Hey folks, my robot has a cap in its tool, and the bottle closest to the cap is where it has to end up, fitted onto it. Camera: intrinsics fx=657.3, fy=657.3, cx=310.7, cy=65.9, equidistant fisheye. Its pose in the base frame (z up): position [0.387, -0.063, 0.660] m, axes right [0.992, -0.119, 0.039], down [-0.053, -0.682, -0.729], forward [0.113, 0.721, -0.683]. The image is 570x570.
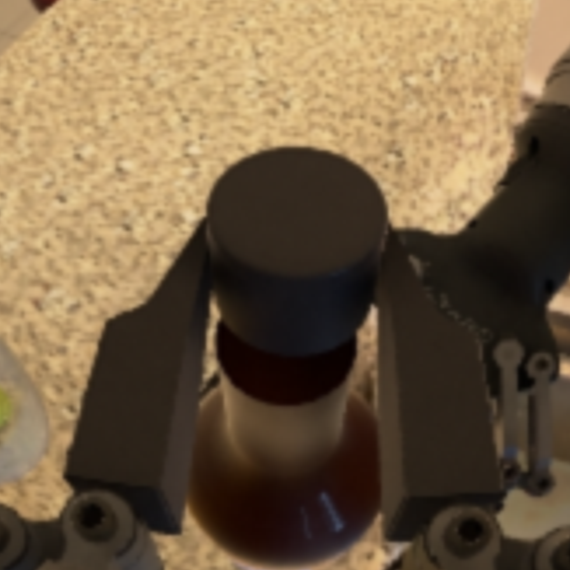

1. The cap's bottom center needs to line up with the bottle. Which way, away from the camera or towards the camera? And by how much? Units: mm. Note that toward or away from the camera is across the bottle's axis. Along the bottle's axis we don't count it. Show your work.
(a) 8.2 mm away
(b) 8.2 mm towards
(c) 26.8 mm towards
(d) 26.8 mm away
Bottom at [294, 287], bottle at [286, 337]
Gap along the axis ≈ 5.5 mm
Pushed straight on, it lands at [293, 300]
Its miss has a component of 37.2 px away from the camera
Scale that way ≈ 4.52 px/mm
Offset = 37.2 / 4.52 = 8.2 mm
Answer: b

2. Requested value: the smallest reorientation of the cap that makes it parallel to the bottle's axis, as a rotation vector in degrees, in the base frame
[9, -1, 0]

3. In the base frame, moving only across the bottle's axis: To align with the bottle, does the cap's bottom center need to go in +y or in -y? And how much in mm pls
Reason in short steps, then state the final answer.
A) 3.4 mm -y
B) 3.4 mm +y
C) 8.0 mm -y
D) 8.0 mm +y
Move right ≈ -1.2 mm, along [0.99, -0.13, 0.00]
Move away from the camera ≈ -8.2 mm, along [0.13, 0.99, 0.00]
y: -1.2 × -0.13 + -8.2 × 0.99 = -8.0 mm
Answer: C

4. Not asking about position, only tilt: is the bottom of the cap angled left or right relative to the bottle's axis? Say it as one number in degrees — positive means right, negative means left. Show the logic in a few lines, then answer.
Bottom at [294, 287]
20 mm back along its center line: [296, 219]
If it were straight, that would be at [296, 233]
The difference has a component of 0.3 px right
At about 5.91 px/mm, that's 0.3 / 5.91 = 0.1 mm
Its back end leans asin(0.1 / 20) = 0° that way
Answer: 0

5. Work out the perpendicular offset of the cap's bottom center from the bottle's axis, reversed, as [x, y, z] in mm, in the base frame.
[-2.2, -8.0, 0.0]

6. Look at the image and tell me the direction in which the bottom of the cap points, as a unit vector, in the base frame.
[-0.02, -0.15, -0.99]

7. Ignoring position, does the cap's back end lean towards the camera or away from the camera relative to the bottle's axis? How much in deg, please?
away, 9°

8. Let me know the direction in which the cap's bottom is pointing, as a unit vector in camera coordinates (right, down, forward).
[-0.04, 0.83, 0.56]

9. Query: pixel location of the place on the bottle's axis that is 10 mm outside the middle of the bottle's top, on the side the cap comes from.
[287, 315]

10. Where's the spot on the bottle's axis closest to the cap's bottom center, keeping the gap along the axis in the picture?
[286, 325]
